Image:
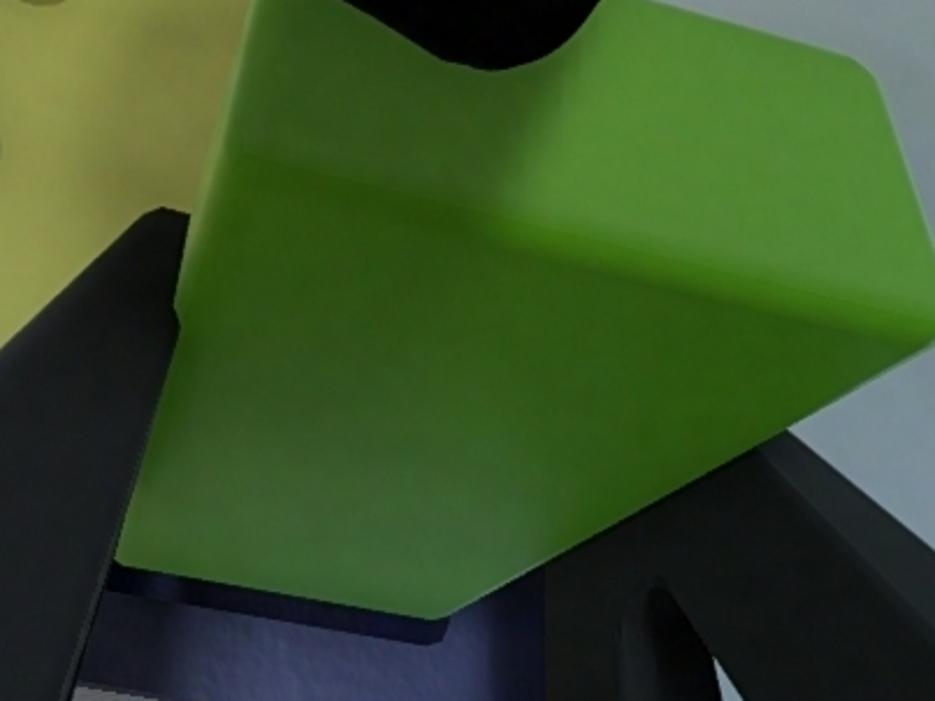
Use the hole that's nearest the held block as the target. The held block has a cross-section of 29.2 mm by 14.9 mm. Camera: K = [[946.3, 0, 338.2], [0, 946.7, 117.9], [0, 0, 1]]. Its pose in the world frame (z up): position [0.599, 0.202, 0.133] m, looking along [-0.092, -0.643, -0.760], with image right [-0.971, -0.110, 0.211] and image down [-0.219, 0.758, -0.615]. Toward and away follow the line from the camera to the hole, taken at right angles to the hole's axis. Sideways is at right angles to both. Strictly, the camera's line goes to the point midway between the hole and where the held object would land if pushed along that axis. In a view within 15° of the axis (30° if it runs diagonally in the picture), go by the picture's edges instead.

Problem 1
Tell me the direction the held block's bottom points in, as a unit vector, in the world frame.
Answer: [0.05, -0.01, -1.00]
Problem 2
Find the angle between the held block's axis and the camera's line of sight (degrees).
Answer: 20°
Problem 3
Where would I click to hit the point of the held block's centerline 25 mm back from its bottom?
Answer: (372, 398)
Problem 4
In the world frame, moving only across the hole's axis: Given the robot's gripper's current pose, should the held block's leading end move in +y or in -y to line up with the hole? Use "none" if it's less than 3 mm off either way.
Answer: none
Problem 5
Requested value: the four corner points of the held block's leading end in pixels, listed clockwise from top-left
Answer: (143, 390), (449, 452), (444, 625), (100, 565)
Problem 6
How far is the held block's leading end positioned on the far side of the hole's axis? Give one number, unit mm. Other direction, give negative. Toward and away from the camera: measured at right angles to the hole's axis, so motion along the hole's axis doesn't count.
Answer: -0.1
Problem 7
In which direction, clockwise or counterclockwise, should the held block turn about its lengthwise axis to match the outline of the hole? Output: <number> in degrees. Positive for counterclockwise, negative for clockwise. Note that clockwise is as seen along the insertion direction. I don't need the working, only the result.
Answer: -1
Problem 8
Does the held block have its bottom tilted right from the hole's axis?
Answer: No
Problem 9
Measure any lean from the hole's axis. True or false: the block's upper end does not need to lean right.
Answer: true
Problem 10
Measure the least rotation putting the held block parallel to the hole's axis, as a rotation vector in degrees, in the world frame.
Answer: [1, 3, 0]
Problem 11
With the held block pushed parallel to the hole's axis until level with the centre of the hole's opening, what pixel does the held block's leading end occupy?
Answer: (282, 516)
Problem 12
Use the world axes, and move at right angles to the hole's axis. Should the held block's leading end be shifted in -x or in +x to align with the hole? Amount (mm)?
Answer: -x, 0.2 mm
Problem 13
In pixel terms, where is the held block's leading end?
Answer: (289, 504)
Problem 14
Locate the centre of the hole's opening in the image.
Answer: (284, 515)
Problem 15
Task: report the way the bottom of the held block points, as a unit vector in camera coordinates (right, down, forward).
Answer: [-0.26, 0.59, 0.76]
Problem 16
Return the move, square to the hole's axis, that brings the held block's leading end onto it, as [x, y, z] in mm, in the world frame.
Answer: [-0.2, 0.0, 0.0]
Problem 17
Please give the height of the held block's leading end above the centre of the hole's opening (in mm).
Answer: 3.4 mm
